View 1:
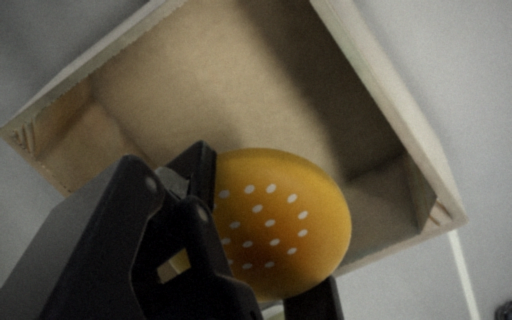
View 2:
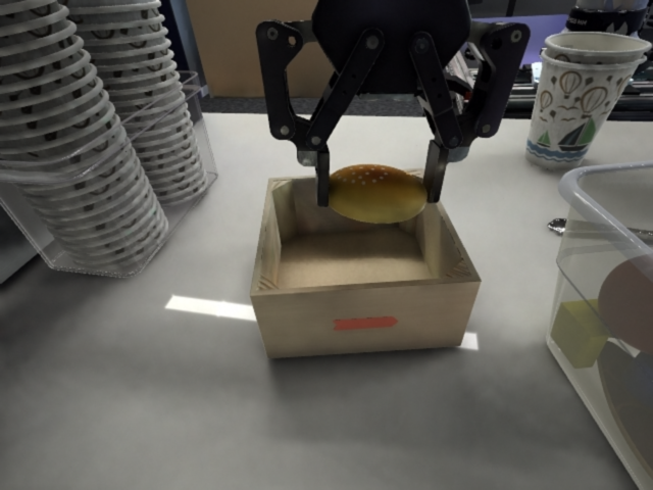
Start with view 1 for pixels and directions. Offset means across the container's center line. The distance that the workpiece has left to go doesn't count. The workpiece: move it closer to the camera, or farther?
Closer
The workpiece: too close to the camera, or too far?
Too far
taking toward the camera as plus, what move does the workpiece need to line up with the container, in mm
+7.3 mm
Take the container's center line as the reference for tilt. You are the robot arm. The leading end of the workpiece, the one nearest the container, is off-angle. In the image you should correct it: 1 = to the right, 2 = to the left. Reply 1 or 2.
1
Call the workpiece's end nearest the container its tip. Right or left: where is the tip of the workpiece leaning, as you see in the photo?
left
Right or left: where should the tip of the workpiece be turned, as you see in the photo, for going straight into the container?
right
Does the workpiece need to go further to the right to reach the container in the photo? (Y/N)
N
